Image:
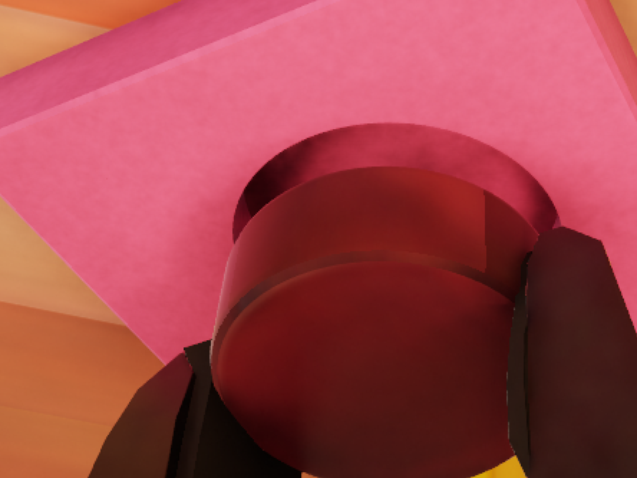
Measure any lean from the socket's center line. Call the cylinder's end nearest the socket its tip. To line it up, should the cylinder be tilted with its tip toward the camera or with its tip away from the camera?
Tilt it 4° with its tip toward the camera.
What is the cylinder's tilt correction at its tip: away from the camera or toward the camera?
The tip needs 4° toward the camera.
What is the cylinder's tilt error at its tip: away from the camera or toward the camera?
The tip is off by 4° away from the camera.
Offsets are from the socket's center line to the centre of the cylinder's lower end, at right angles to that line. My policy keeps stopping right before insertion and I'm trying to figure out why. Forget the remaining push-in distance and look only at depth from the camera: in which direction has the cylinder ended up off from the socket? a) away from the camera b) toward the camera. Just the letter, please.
b
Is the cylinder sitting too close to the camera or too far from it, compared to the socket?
Too close
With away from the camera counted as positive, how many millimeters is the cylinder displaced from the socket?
-2 mm
